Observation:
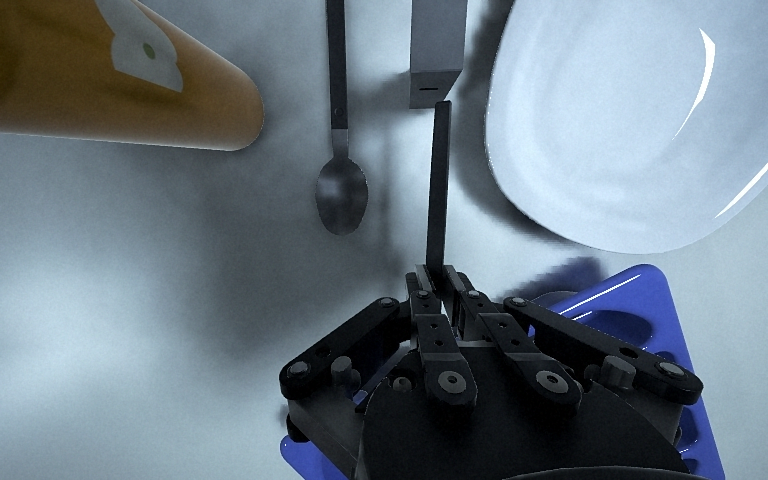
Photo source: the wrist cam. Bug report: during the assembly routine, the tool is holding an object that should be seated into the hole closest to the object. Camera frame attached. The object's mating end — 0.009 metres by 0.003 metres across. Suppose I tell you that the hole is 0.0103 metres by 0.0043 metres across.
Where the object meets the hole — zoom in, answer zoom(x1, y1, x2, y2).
zoom(390, 60, 490, 160)
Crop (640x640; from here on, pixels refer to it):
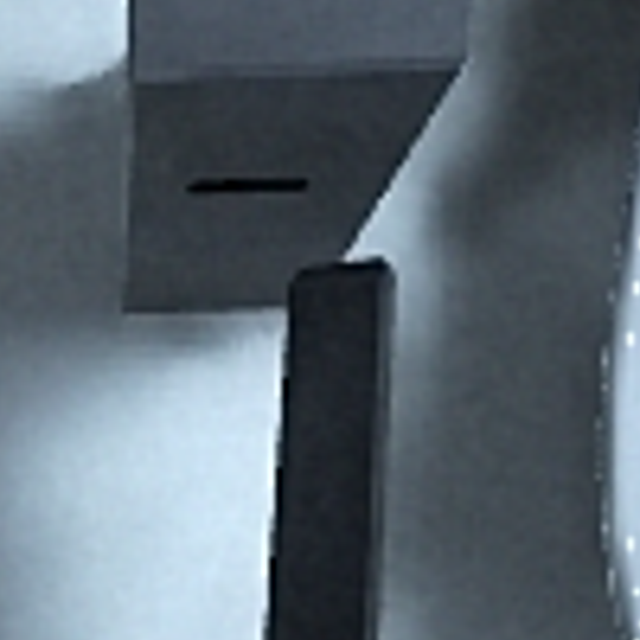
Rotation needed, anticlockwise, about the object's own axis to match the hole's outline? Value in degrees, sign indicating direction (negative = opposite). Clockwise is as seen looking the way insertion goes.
-28
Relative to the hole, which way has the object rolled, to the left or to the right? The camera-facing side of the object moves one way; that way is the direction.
Left
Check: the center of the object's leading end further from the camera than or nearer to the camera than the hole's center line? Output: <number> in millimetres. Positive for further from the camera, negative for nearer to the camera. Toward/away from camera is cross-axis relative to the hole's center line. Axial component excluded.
-3
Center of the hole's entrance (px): (249, 186)
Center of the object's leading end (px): (343, 262)
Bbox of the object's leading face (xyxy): [288, 252, 399, 272]
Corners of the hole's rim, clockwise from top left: (189, 181), (315, 176), (309, 191), (186, 195)
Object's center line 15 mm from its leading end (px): (331, 458)
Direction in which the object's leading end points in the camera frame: [0.00, -0.96, -0.28]
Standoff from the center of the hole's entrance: 7 mm
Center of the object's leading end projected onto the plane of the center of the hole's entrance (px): (348, 170)
